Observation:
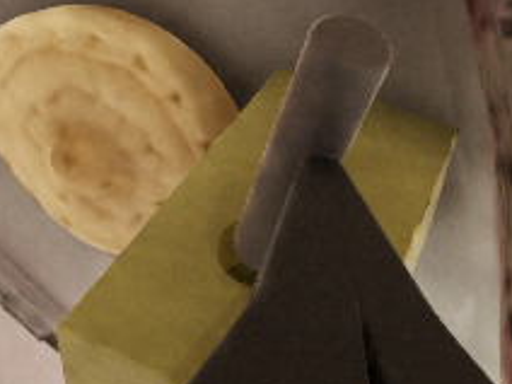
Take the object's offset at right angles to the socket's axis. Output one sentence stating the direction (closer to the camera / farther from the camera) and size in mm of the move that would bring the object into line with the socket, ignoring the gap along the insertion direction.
Move it 1.7 mm farther from the camera.
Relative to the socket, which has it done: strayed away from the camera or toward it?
toward
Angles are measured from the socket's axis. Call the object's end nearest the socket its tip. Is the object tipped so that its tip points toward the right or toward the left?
Its tip points toward the left.
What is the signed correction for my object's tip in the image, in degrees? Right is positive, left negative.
10°
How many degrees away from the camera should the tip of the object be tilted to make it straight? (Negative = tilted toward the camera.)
-7°
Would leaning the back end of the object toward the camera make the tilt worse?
Yes
